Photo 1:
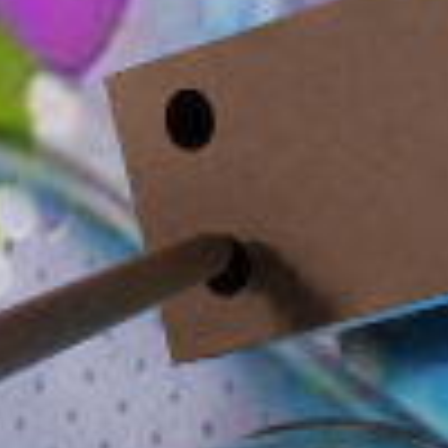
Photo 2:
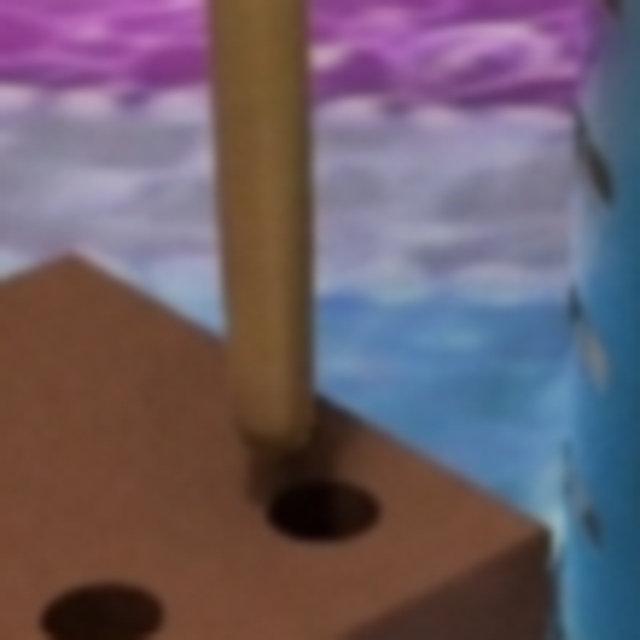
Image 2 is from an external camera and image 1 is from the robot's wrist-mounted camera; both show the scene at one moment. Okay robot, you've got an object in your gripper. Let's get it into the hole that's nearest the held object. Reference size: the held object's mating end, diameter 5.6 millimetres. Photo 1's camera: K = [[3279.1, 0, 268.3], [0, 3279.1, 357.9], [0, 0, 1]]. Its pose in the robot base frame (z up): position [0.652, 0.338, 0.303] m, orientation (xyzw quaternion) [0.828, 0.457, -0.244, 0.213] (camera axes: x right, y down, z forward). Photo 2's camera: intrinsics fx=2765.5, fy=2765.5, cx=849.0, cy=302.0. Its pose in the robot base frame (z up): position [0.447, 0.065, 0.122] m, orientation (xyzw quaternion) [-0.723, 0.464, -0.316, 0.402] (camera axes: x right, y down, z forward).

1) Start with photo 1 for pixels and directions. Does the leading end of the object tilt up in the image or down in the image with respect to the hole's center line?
Up
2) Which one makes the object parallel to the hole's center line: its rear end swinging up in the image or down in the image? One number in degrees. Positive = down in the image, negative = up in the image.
-7
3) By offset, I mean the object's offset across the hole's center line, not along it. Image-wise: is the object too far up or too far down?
Too far up
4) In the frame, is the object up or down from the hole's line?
It's up from the line in the frame.
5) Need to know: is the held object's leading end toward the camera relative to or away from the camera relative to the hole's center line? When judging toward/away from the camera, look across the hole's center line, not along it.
Toward
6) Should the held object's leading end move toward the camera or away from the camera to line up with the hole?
Away
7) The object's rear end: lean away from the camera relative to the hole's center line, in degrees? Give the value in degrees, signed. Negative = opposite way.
-11
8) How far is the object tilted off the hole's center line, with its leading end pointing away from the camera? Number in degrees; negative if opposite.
11
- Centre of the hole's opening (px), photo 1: (224,266)
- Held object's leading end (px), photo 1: (218,249)
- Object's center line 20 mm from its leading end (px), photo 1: (133,287)
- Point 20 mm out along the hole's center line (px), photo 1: (104,287)
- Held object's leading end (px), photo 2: (274,451)
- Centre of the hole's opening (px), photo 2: (323,511)
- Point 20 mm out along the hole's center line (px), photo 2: (321,215)
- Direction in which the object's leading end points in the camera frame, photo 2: [-0.02, 0.96, 0.27]
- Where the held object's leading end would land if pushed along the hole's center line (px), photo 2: (274,504)
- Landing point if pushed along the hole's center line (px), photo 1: (239,245)
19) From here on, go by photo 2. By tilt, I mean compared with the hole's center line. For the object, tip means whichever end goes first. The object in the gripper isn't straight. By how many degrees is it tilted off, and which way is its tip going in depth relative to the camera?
13°, tip toward the camera
